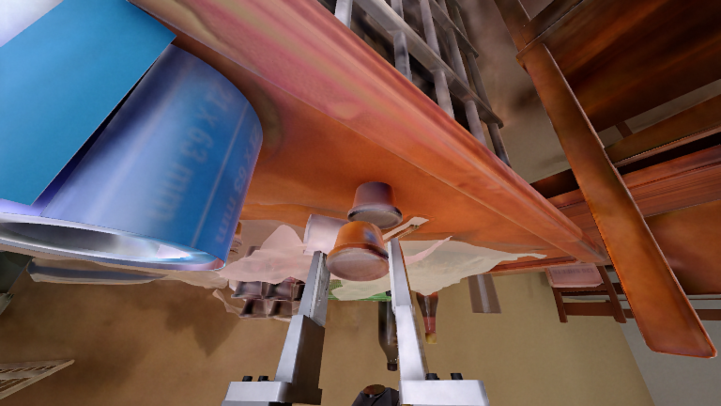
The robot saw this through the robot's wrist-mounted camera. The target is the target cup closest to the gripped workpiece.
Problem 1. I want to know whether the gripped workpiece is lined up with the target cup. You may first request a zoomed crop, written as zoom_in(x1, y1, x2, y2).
zoom_in(280, 160, 420, 300)
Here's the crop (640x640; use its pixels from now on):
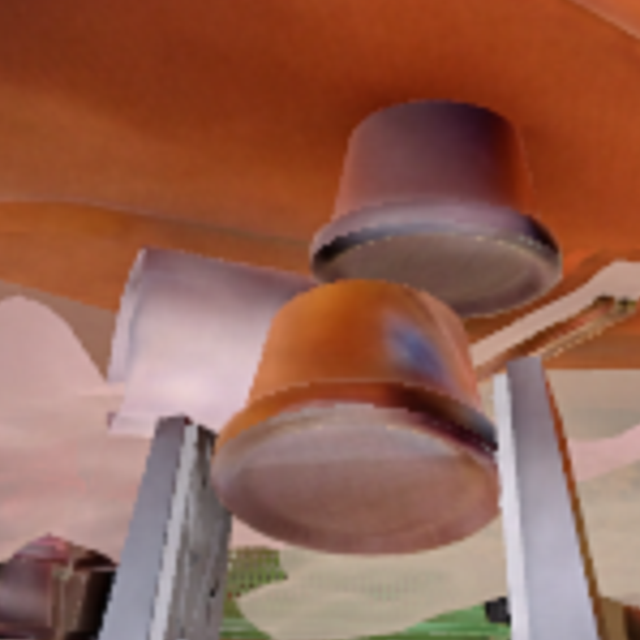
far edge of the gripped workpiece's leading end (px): (369, 392)

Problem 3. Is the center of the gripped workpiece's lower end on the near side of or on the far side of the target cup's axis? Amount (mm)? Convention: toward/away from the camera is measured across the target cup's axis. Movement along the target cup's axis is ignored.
near side, 5.9 mm

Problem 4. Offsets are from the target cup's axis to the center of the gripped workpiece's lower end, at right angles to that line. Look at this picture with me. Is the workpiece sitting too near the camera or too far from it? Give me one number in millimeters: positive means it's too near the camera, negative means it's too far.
+5.9 mm
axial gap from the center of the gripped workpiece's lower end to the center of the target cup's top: 12.2 mm

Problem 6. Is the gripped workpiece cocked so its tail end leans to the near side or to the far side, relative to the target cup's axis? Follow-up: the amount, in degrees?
near side, 17°

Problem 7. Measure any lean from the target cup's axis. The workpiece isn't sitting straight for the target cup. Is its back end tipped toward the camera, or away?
Toward
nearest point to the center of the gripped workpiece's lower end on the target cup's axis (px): (435, 351)
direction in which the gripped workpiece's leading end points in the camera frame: [0.03, -0.72, 0.69]
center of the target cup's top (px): (435, 279)
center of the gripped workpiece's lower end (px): (367, 337)
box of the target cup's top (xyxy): [310, 226, 562, 321]
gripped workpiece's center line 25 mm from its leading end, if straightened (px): (362, 506)

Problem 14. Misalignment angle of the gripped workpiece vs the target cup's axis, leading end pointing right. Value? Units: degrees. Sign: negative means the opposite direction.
0
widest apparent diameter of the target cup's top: 252 px
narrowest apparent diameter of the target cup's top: 95 px
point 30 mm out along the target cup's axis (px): (435, 465)
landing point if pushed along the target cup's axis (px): (369, 264)
